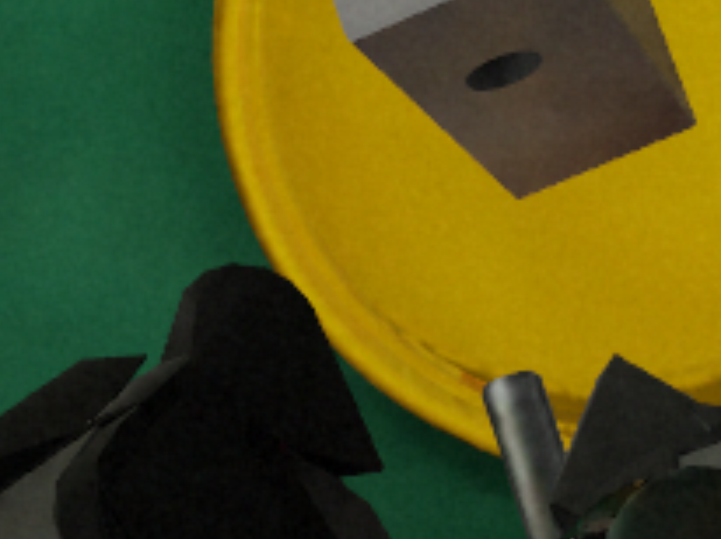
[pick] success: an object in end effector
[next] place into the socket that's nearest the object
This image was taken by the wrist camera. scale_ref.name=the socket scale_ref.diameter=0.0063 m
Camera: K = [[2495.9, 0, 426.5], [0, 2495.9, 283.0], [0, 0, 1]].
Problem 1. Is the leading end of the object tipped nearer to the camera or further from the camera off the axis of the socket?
Nearer

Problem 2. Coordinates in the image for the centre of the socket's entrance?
[504, 71]

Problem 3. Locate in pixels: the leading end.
[508, 378]

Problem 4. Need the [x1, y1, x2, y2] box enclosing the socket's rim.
[465, 50, 542, 90]

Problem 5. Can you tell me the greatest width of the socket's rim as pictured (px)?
82 px

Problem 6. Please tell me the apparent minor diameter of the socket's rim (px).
31 px

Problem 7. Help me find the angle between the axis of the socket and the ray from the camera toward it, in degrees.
68°

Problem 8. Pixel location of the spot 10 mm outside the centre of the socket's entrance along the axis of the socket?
[544, 184]

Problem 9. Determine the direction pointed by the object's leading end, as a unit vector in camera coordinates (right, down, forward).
[-0.31, -0.93, 0.19]

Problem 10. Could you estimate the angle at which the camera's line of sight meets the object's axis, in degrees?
82°

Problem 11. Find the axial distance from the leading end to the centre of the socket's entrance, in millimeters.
23.1 mm

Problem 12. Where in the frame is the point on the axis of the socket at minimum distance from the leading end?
[599, 338]

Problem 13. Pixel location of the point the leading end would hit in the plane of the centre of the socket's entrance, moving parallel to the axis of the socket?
[417, 112]

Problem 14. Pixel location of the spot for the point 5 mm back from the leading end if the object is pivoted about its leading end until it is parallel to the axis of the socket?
[528, 438]
